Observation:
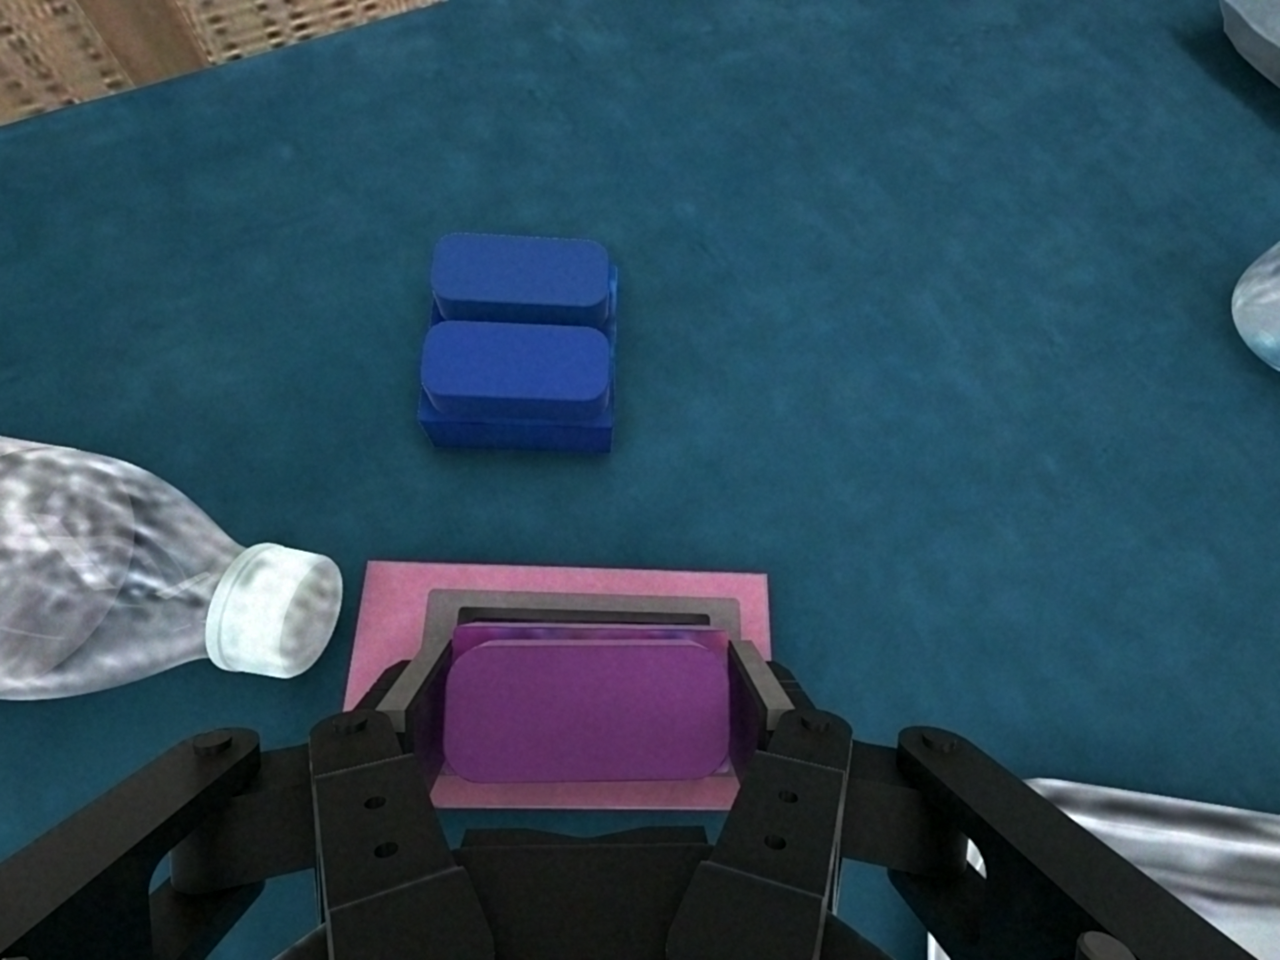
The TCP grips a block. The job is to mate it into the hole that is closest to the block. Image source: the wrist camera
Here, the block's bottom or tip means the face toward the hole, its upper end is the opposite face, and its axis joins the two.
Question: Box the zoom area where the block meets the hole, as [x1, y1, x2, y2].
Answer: [370, 400, 910, 940]
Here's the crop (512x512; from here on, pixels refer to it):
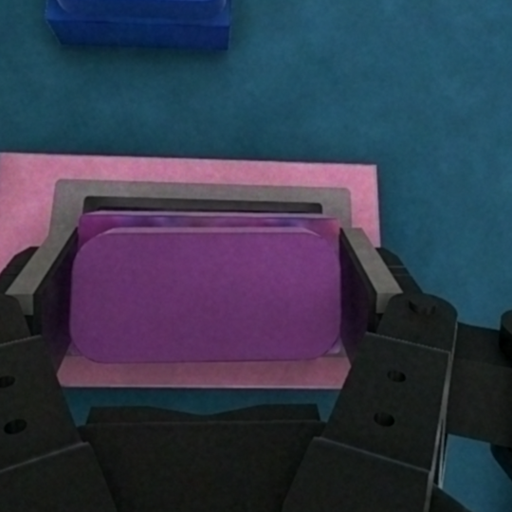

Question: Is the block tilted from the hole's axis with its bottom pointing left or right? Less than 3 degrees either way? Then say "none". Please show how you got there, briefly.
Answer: Bottom at [211, 271]
30 mm back along its center line: [211, 291]
If it were straight, that would be at [211, 267]
The difference has a component of 0.2 px left
At about 4.61 px/mm, that's 0.2 / 4.61 = 0.0 mm
Its upper end leans asin(0.0 / 30) = 0° that way
Final answer: none

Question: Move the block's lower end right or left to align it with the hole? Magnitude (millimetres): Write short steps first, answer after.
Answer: Bottom at [211, 271], hole at [201, 266]
Gap along the axis ≈ 5.3 mm
Pushed straight in, it lands at [210, 272]
Its miss has a component of 9.3 px right
Scale that way ≈ 3.66 px/mm
Offset = 9.3 / 3.66 = 2.5 mm
Final answer: 2.5 mm left

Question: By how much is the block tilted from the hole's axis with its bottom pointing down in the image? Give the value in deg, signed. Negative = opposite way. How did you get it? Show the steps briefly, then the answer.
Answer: Bottom at [211, 271]
30 mm back along its center line: [211, 291]
If it were straight, that would be at [211, 267]
The difference has a component of 23.8 px down in the image
At about 4.85 px/mm, that's 23.8 / 4.85 = 4.9 mm
Its upper end leans asin(4.9 / 30) = 9° that way, so its bottom points up in the image
Final answer: -9

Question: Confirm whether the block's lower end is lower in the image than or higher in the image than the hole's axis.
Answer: lower

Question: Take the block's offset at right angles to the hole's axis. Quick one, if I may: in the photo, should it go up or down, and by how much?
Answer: Up, 1.5 mm

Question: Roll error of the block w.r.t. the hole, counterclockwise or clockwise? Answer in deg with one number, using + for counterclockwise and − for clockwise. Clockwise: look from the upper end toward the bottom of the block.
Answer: 1

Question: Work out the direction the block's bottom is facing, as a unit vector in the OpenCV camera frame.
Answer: [-0.07, 0.18, 0.98]
